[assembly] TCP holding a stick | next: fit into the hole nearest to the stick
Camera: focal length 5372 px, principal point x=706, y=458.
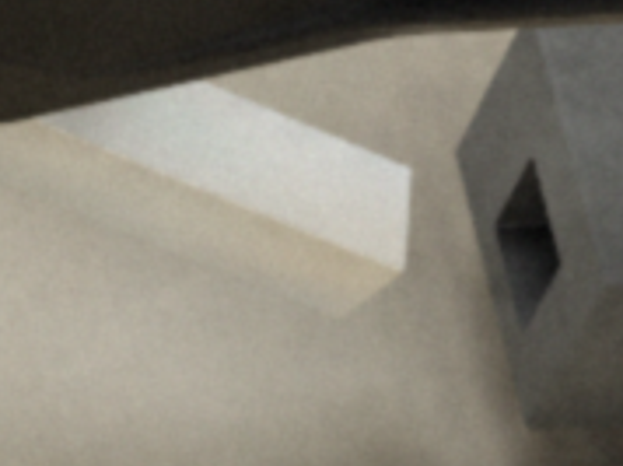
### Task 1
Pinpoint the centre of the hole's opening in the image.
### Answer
x=527, y=245

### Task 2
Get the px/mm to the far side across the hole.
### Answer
4.5

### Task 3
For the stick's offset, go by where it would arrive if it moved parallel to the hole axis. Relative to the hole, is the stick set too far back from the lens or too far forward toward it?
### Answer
Too far back from the lens, 6 mm.

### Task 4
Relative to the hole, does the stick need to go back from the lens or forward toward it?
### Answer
Forward toward the lens, 6 mm.

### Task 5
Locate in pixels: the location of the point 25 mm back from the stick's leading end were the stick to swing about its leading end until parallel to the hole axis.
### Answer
x=78, y=251

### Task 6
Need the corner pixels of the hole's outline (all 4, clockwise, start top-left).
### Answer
x=532, y=153, x=561, y=264, x=522, y=335, x=494, y=225

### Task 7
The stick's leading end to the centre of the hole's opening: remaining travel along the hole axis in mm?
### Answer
11 mm

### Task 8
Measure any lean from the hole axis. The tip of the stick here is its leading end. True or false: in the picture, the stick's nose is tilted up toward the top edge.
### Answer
False

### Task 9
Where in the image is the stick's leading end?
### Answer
x=376, y=245

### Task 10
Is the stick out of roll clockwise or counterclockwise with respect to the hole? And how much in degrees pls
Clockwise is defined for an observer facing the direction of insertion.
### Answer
Clockwise, 5°

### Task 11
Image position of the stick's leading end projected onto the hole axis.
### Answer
x=400, y=247

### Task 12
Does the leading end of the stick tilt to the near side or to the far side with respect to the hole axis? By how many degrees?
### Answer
Far side, 8°

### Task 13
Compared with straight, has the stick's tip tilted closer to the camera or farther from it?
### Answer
Farther from the camera.

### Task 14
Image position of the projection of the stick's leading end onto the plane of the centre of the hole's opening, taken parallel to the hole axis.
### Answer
x=502, y=242

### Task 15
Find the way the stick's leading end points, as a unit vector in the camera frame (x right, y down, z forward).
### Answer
[0.80, 0.32, 0.50]
